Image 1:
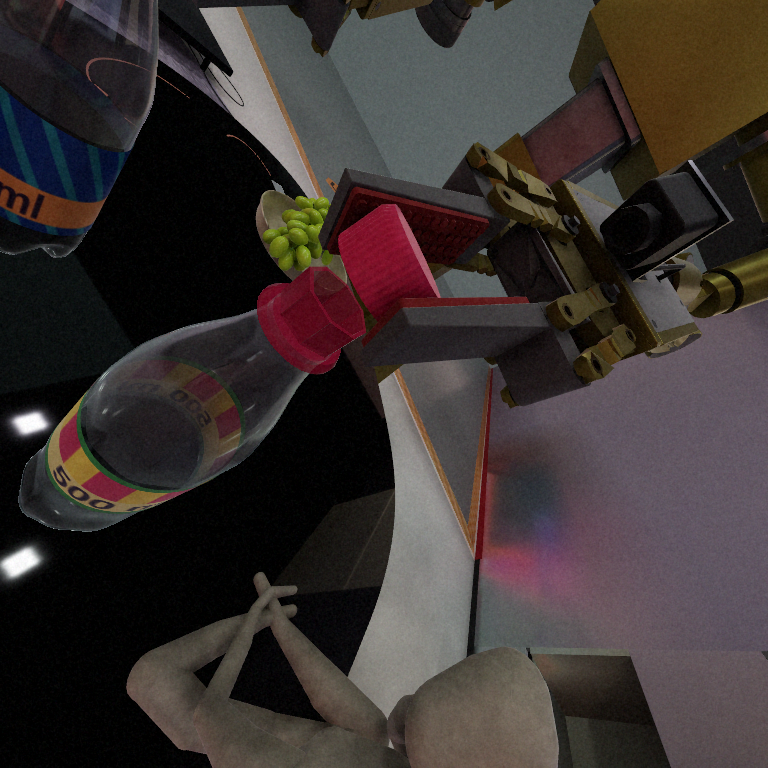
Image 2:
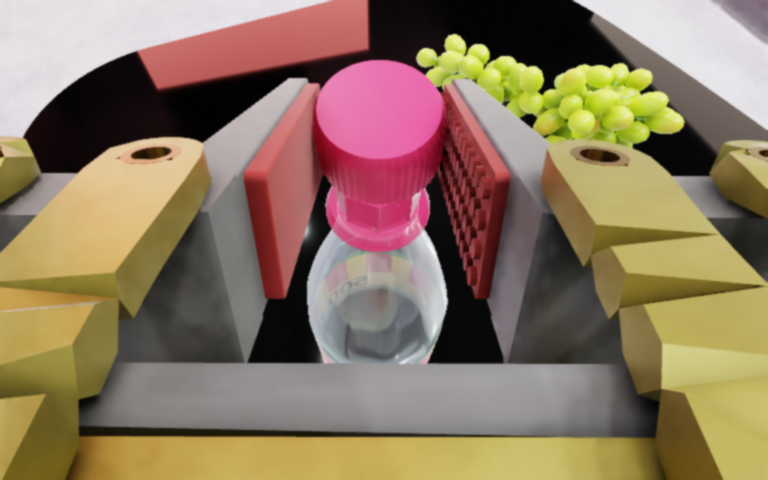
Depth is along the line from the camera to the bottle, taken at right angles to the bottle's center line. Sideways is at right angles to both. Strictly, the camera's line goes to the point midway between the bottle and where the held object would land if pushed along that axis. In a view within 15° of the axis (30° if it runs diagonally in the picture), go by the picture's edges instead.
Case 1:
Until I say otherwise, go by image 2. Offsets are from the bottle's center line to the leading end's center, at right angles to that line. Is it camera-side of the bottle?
Yes.
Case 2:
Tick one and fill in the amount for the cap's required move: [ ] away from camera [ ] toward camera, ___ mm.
Away from camera, 2.4 mm
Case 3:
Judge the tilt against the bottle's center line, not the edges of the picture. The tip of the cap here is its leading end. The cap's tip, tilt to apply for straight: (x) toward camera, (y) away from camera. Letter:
x
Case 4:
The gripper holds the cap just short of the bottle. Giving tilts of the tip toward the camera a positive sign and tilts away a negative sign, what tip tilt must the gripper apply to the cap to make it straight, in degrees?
+6°
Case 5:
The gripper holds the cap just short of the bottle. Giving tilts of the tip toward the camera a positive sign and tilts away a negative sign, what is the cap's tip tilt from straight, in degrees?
-6°
